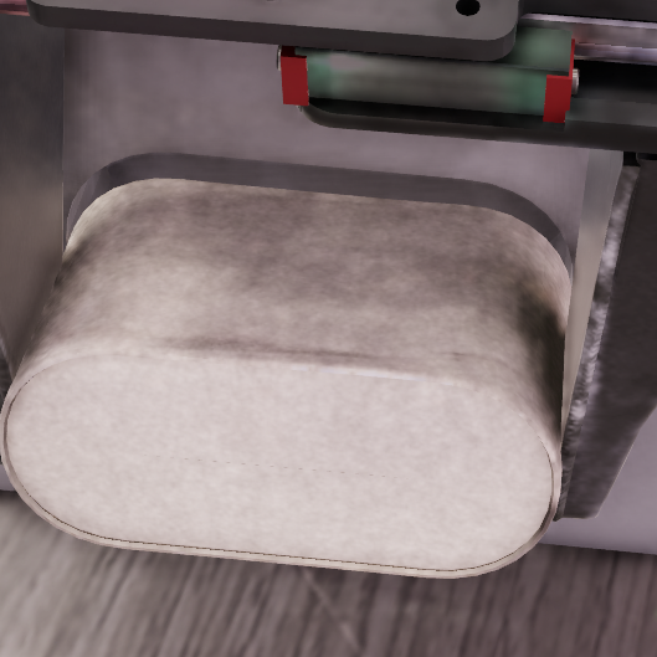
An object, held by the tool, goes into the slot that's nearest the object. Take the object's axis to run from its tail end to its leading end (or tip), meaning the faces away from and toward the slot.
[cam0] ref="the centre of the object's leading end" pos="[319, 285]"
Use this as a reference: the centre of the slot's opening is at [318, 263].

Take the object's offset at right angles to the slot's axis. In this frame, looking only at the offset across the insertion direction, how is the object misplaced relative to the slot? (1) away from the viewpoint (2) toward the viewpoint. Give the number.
2
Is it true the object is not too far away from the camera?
Yes
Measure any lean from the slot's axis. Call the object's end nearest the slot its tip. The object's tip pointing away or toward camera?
away
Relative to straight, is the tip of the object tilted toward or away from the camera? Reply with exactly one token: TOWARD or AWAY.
AWAY
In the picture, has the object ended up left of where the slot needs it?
No
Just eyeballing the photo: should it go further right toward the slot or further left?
It should go further left.
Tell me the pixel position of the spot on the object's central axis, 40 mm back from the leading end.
[280, 454]
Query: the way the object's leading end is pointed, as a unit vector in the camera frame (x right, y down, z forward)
[0.08, -0.54, 0.83]
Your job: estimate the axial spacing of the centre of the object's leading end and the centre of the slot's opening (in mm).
8 mm
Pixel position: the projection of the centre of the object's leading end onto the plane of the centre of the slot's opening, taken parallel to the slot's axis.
[326, 253]
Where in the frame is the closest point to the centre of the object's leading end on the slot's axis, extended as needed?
[311, 296]
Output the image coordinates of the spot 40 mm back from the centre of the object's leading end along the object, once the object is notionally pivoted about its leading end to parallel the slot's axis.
[279, 472]
